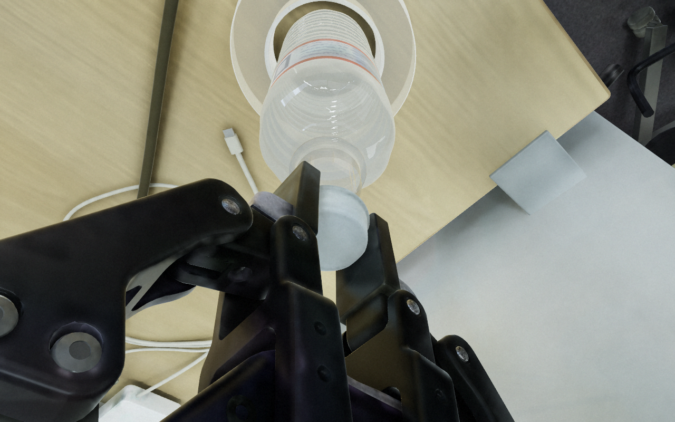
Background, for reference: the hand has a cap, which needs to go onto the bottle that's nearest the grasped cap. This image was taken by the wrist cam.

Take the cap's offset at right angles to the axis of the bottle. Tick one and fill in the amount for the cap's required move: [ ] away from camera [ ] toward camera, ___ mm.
Toward camera, 3 mm
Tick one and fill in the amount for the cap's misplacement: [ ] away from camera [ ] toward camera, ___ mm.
Away from camera, 3 mm
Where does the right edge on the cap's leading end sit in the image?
(369, 220)
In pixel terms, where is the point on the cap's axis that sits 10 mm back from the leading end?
(326, 238)
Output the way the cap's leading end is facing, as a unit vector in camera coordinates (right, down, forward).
[0.01, -0.58, 0.82]
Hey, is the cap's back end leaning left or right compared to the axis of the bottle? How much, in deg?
left, 1.8 degrees
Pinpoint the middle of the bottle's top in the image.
(328, 187)
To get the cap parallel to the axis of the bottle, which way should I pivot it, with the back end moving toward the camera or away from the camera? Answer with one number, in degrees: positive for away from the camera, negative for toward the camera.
-0.6
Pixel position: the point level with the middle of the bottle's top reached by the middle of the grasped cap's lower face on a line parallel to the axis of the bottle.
(327, 194)
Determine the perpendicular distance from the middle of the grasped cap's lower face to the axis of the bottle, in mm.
3 mm
